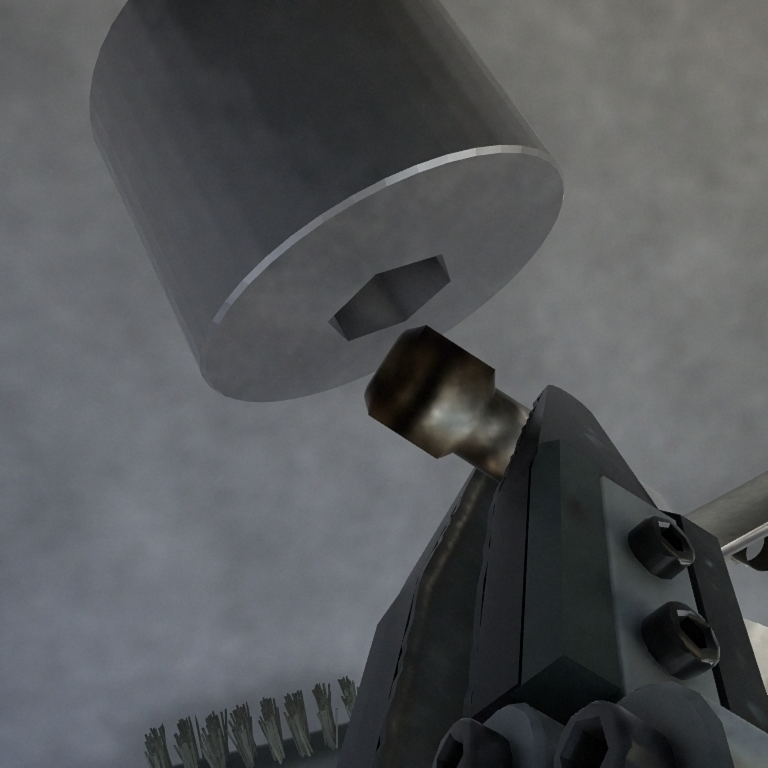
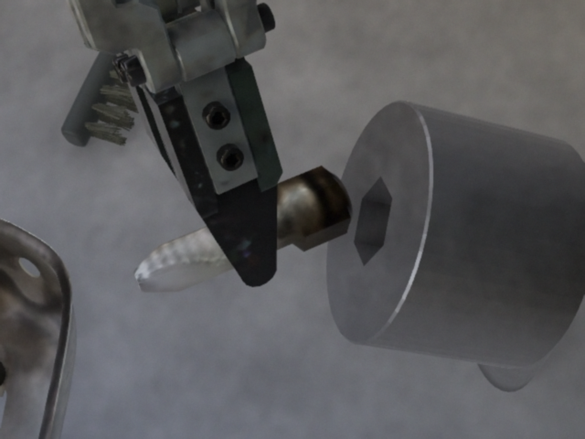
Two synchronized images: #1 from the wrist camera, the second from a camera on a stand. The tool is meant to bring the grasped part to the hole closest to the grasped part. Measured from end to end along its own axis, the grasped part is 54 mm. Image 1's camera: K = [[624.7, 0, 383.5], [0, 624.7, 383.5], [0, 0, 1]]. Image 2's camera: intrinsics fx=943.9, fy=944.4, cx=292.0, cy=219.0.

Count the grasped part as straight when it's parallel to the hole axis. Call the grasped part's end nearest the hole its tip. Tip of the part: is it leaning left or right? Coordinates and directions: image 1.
Left.

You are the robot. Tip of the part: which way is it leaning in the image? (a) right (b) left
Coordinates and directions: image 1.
b
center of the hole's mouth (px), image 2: (372, 221)
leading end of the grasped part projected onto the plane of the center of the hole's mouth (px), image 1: (360, 320)
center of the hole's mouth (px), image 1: (392, 300)
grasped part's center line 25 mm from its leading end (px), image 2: (251, 234)
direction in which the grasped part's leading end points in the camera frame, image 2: [0.90, -0.38, 0.23]
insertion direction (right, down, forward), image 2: [0.94, 0.18, 0.30]
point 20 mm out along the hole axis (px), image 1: (456, 411)
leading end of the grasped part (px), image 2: (342, 195)

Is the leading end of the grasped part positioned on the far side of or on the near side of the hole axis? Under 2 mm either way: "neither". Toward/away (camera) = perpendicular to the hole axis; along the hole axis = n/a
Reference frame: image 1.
neither
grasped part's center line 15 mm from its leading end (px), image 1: (465, 414)
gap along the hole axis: 7.5 mm
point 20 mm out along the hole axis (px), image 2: (296, 205)
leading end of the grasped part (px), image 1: (382, 361)
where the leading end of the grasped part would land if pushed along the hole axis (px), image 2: (370, 201)

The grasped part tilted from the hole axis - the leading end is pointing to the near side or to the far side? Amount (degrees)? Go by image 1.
19° to the near side
